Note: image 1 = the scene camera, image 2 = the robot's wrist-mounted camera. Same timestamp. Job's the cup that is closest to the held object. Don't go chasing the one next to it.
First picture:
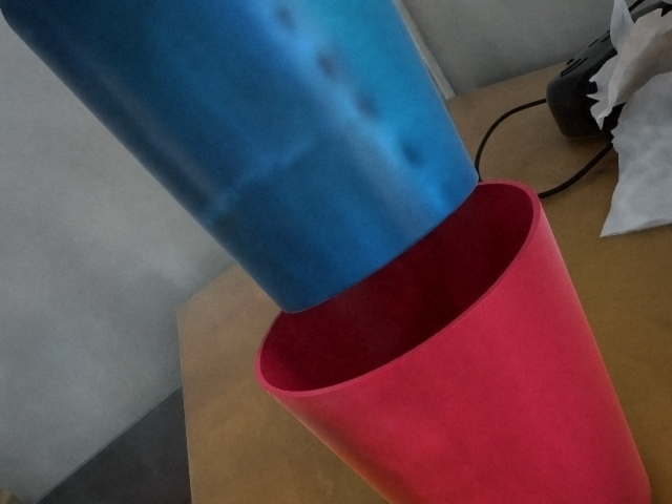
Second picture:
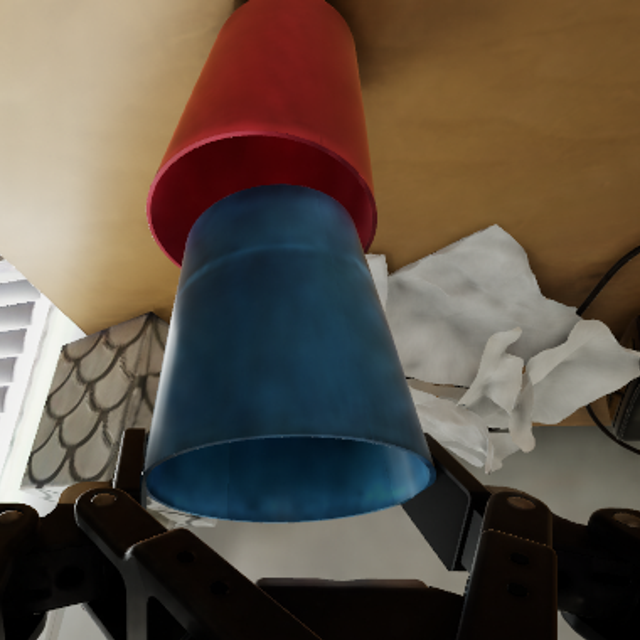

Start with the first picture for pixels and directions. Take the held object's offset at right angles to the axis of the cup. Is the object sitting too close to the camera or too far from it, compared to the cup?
Too far
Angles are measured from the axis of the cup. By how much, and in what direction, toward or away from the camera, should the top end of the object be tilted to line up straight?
9° toward the camera
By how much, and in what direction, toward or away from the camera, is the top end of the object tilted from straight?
9° away from the camera
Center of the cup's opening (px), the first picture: (384, 275)
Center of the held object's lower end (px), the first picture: (378, 242)
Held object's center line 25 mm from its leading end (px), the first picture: (318, 157)
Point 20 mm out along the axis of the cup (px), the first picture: (337, 208)
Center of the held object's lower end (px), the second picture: (269, 249)
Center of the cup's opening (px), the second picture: (257, 228)
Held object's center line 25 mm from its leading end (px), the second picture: (272, 310)
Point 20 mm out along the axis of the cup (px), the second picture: (250, 276)
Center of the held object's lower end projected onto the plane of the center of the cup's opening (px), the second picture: (271, 235)
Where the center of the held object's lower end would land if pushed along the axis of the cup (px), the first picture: (391, 262)
